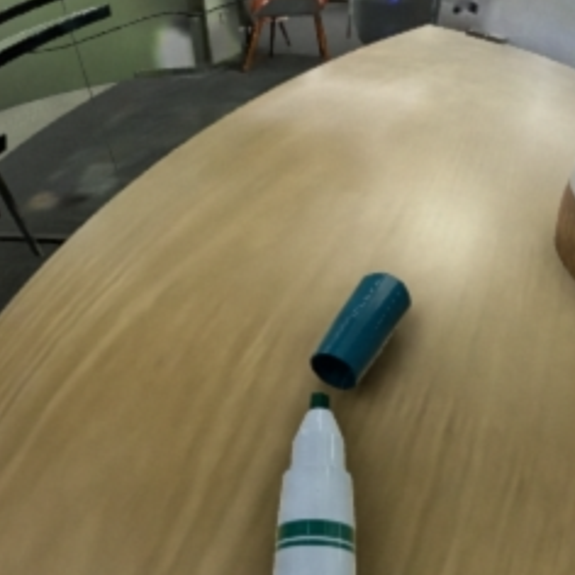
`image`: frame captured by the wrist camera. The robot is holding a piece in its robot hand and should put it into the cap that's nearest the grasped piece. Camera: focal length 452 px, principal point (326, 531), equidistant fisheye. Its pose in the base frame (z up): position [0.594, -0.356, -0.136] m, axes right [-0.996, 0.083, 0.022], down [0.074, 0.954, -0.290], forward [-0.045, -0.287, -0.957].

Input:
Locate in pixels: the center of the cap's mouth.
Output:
(332, 371)

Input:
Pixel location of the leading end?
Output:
(318, 391)

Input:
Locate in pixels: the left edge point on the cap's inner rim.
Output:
(312, 358)

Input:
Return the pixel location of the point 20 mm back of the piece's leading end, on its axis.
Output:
(315, 461)

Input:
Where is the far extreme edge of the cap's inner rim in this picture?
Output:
(325, 382)

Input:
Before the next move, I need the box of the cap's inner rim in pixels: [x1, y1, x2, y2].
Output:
[311, 354, 355, 388]

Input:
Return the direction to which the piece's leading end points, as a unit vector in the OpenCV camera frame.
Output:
[0.02, -0.95, 0.30]

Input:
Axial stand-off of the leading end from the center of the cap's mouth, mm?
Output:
7.9 mm

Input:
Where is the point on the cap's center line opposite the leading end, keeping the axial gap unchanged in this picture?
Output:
(319, 393)

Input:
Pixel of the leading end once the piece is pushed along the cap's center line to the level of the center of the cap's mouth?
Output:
(332, 370)

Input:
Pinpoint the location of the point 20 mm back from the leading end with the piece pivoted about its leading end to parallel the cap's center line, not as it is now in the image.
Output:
(279, 453)

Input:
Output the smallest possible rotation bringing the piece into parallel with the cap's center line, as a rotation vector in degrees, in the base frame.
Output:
[0, 0, -26]

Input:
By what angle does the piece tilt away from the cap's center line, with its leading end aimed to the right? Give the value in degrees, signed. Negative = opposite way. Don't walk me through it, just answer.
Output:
-25

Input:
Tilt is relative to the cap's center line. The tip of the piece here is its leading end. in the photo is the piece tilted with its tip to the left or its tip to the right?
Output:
left

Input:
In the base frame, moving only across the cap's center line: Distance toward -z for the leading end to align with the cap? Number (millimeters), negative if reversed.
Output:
0.6

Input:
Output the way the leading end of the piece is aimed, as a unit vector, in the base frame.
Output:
[-0.11, -0.99, -0.01]

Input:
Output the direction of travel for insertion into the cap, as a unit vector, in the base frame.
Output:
[-0.53, -0.85, -0.01]
